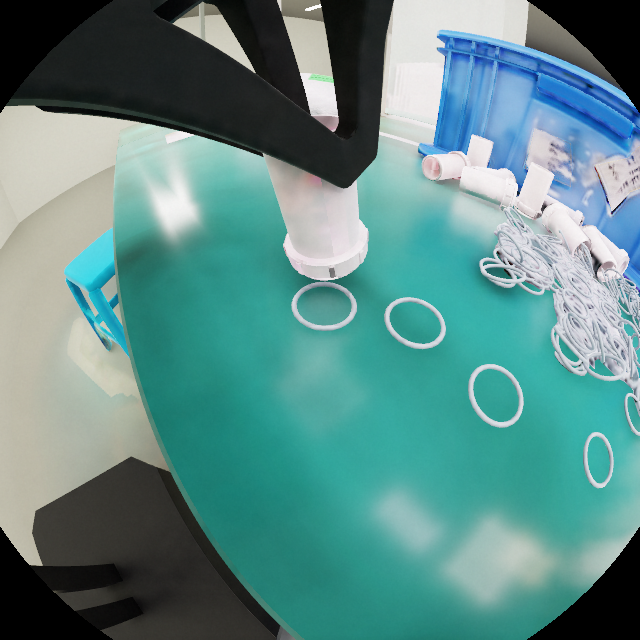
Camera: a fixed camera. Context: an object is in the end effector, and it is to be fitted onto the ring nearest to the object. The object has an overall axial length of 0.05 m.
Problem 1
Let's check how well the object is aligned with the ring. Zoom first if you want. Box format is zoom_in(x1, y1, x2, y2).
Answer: zoom_in(190, 80, 480, 370)
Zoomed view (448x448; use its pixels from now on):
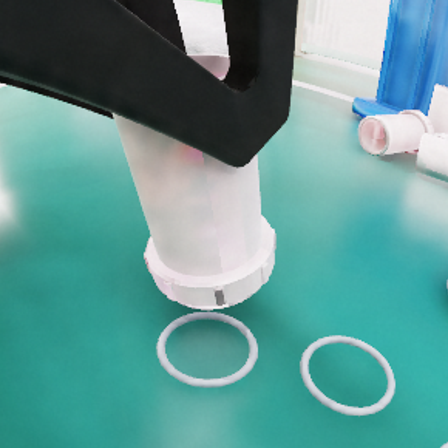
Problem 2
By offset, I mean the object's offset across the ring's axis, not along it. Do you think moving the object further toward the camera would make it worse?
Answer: No
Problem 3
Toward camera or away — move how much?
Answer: 15.7 mm toward the camera.
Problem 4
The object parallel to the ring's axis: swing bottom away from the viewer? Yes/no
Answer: no
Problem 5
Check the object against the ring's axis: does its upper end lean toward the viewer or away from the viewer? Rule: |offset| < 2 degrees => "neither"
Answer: toward
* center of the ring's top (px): (207, 344)
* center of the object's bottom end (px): (214, 269)
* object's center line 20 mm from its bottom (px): (202, 205)
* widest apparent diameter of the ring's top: 101 px
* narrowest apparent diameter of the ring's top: 74 px
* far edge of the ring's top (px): (209, 310)
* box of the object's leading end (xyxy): [162, 235, 268, 311]
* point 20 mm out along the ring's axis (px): (210, 277)
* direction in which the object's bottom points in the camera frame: [0.15, 0.51, 0.85]
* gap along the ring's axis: 10.5 mm
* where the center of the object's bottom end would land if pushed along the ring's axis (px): (212, 301)
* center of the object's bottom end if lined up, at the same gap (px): (209, 311)
